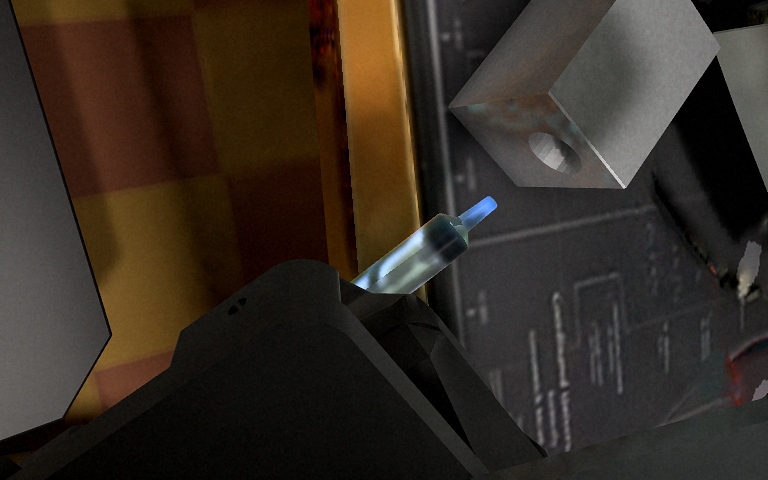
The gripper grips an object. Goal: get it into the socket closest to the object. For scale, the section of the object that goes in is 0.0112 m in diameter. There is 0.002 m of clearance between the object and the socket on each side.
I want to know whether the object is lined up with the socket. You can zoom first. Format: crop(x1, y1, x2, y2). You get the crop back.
crop(310, 20, 660, 370)
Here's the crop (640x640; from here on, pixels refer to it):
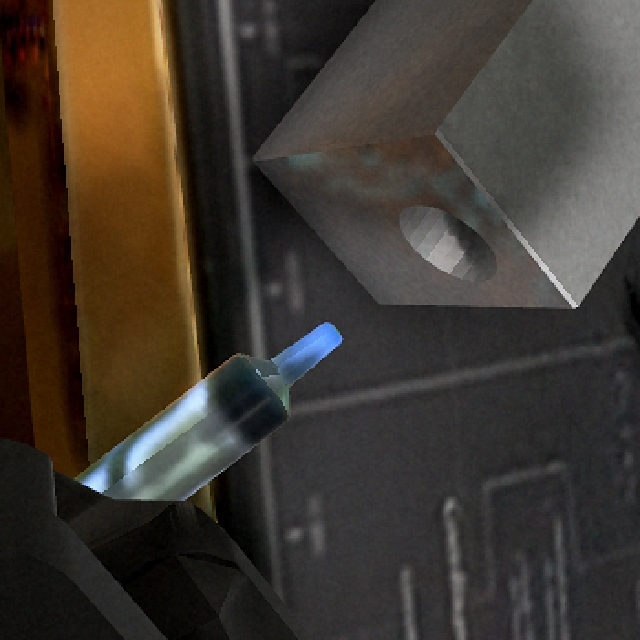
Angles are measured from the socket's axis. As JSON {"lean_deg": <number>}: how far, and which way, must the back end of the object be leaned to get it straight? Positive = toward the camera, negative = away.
{"lean_deg": 13}
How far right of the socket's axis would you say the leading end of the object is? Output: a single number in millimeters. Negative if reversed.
-5.4
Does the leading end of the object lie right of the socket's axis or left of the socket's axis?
Left
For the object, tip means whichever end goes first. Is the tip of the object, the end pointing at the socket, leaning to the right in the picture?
Yes
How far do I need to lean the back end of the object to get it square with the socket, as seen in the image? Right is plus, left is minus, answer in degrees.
16°
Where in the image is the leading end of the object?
(336, 330)
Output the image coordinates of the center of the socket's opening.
(447, 244)
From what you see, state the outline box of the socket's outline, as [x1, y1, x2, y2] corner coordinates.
[399, 205, 497, 281]
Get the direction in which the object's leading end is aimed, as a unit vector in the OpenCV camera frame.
[0.79, -0.61, -0.01]
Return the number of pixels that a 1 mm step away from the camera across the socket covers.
3.4
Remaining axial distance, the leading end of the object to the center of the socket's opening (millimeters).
20.1 mm
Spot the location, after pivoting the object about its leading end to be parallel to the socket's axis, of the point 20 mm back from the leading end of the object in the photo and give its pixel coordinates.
(250, 447)
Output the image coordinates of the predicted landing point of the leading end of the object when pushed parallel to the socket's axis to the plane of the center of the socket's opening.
(417, 218)
